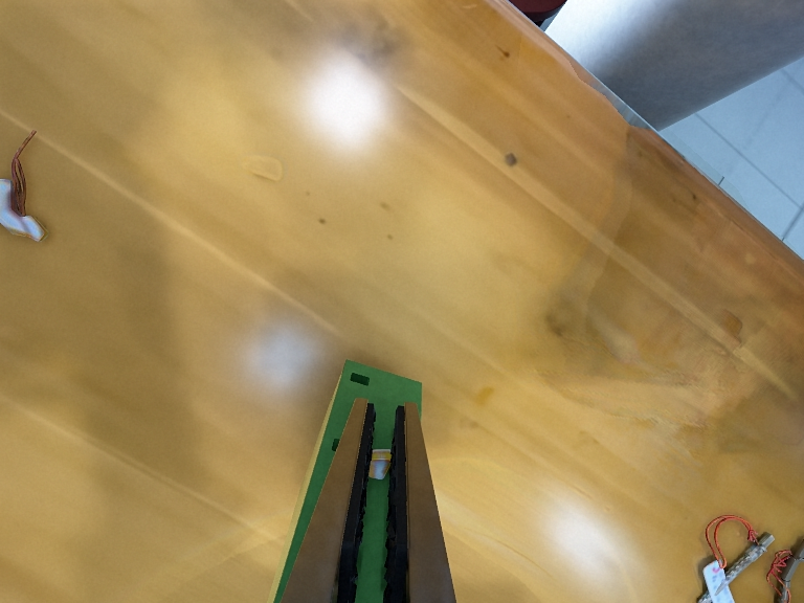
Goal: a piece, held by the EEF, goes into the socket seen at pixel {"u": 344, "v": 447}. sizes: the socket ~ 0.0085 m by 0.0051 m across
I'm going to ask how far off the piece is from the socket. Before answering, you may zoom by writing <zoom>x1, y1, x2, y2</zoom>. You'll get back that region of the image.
<zoom>300, 410, 430, 540</zoom>
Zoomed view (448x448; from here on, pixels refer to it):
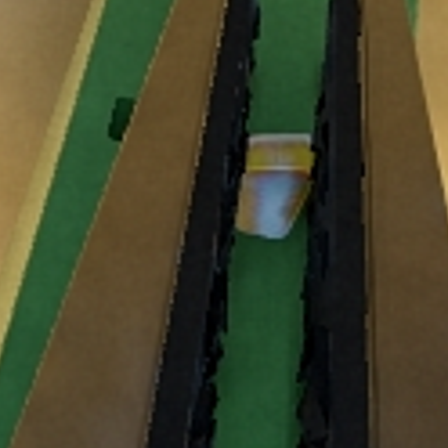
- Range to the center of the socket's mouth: 13.9 cm
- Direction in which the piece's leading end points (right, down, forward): [-0.19, 0.77, 0.61]
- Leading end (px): [261, 225]

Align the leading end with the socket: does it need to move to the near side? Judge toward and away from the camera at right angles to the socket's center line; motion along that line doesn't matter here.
No

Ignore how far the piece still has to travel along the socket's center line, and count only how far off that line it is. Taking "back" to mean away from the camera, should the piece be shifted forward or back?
back
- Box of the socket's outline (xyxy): [105, 94, 193, 159]
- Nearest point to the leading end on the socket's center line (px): [155, 114]
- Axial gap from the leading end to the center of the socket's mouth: 2 mm

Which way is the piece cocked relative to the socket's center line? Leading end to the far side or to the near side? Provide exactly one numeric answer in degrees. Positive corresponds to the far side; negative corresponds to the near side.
7

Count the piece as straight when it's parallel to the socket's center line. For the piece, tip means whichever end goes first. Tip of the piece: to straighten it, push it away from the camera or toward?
Toward
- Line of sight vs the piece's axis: 26°

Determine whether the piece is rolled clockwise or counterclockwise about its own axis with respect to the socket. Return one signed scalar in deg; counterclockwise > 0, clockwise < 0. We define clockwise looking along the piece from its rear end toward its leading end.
3
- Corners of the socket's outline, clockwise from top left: [117, 94], [193, 116], [184, 159], [105, 138]
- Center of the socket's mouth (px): [150, 126]
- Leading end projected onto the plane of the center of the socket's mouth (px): [254, 237]

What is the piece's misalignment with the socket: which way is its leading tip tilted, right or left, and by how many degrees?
Right, 7 degrees

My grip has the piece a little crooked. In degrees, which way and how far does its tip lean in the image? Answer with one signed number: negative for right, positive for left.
-7°
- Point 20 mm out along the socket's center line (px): [202, 11]
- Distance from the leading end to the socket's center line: 15 mm
